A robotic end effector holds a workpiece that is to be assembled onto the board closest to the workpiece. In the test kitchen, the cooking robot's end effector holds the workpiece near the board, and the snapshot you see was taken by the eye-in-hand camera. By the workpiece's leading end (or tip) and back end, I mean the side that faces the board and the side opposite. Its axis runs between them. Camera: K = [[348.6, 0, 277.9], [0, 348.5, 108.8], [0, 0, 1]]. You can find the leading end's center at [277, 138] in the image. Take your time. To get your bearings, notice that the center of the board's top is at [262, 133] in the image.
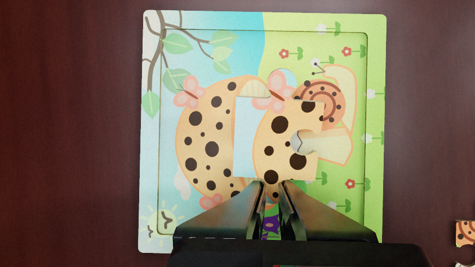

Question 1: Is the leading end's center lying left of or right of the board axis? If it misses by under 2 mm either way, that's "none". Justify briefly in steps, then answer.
Leading end at [277, 138], board at [262, 133]
Gap along the axis ≈ 41.0 mm
Pushed straight on, it lands at [277, 133]
Its miss has a component of 15.6 px right
Scale that way ≈ 1.67 px/mm
Offset = 15.6 / 1.67 = 9.3 mm
=> Right

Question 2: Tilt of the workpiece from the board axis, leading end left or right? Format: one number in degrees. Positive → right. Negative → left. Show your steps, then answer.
Leading end at [277, 138]
10 mm back along its center line: [277, 147]
If it were straight, that would be at [276, 140]
The difference has a component of 0.7 px right
At about 2.2 px/mm, that's 0.7 / 2.2 = 0.3 mm
Its back end leans asin(0.3 / 10) = 2° that way, so its leading end points left
=> -2

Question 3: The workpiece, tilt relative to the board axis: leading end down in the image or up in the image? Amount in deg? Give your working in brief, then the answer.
Leading end at [277, 138]
10 mm back along its center line: [277, 147]
If it were straight, that would be at [276, 140]
The difference has a component of 6.9 px down in the image
At about 2.21 px/mm, that's 6.9 / 2.21 = 3.1 mm
Its back end leans asin(3.1 / 10) = 18° that way, so its leading end points up in the image
=> Up, 18°
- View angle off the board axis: 5°
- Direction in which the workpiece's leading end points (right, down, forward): [-0.03, -0.31, 0.95]
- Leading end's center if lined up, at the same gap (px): [257, 138]
